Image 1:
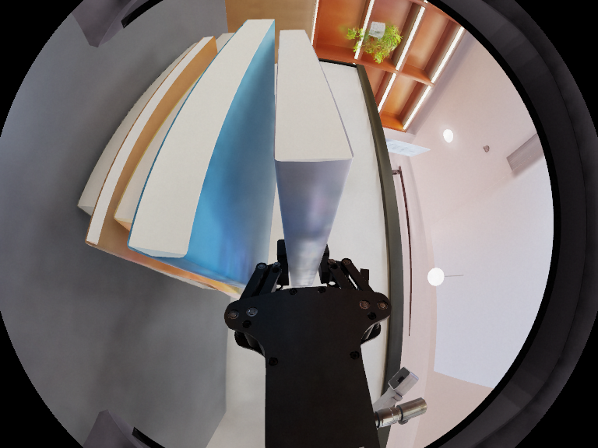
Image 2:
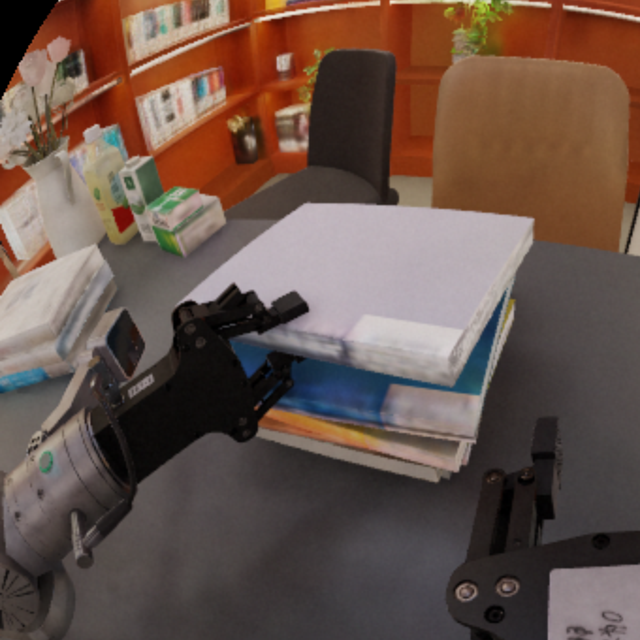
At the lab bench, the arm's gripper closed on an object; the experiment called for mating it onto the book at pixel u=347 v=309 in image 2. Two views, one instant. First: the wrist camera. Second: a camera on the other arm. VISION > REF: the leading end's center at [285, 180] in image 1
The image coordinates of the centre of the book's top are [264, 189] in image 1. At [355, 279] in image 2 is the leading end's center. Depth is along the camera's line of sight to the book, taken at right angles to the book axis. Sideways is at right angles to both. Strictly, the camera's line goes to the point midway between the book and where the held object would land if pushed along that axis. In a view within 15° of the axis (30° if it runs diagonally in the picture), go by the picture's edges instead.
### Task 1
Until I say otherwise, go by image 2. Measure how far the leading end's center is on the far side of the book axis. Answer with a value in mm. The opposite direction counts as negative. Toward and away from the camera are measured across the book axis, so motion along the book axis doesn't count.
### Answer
8.5
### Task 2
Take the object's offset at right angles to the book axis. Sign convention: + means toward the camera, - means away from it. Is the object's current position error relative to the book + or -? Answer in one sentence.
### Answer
The error is -.
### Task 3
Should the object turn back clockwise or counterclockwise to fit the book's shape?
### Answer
counterclockwise
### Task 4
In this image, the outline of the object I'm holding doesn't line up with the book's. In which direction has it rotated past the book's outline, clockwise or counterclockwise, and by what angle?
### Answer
Clockwise, 7.2°.
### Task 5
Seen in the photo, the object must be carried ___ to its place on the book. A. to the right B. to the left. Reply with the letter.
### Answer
B
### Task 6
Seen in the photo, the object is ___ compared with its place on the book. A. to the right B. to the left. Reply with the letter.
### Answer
A
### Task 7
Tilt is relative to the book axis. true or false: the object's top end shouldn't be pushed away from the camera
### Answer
true
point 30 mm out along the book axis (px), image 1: [299, 191]
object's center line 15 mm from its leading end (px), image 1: [302, 179]
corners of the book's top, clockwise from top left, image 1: [275, 18], [276, 179], [265, 292], [185, 258]
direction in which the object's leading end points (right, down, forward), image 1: [-1.00, 0.05, -0.03]
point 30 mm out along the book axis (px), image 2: [338, 277]
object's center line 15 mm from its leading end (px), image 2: [351, 261]
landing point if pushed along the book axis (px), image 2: [359, 297]
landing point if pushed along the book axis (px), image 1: [266, 179]
